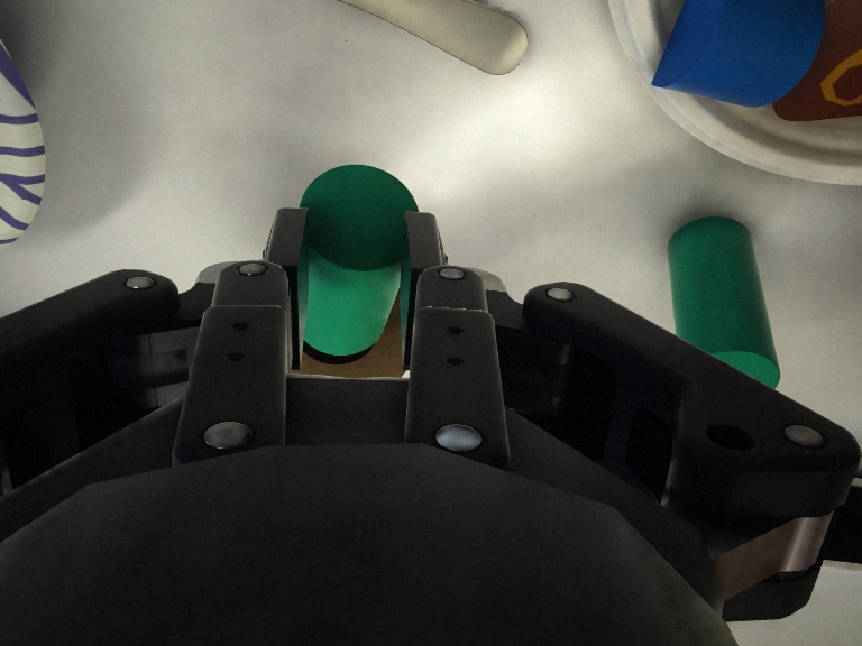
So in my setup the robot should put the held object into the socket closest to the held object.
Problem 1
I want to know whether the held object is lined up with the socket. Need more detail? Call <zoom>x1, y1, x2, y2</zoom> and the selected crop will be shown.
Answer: <zoom>170, 180, 420, 430</zoom>
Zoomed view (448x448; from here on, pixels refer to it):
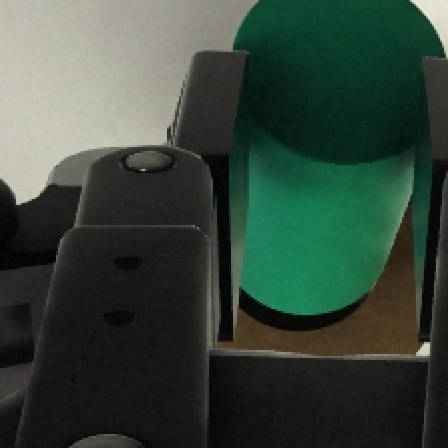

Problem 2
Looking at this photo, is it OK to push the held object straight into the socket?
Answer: No. Tilt the held object's tail end 12° down in the image, pivoting on its leading end. Then slide it straight in.
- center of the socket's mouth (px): (299, 247)
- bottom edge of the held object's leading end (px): (304, 316)
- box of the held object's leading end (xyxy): [218, 158, 388, 316]
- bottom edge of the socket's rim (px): (297, 332)
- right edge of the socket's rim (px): (383, 250)
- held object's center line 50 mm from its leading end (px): (334, 95)
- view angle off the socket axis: 10°
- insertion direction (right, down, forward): [-0.17, 0.15, 0.97]
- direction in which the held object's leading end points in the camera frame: [-0.18, 0.36, 0.91]

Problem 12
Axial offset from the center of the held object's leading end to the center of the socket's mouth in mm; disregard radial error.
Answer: Can't tell exactly from nearly end-on: about 2 to 29 mm. A side view would settle it.
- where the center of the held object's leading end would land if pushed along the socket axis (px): (301, 245)
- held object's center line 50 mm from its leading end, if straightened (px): (329, 172)
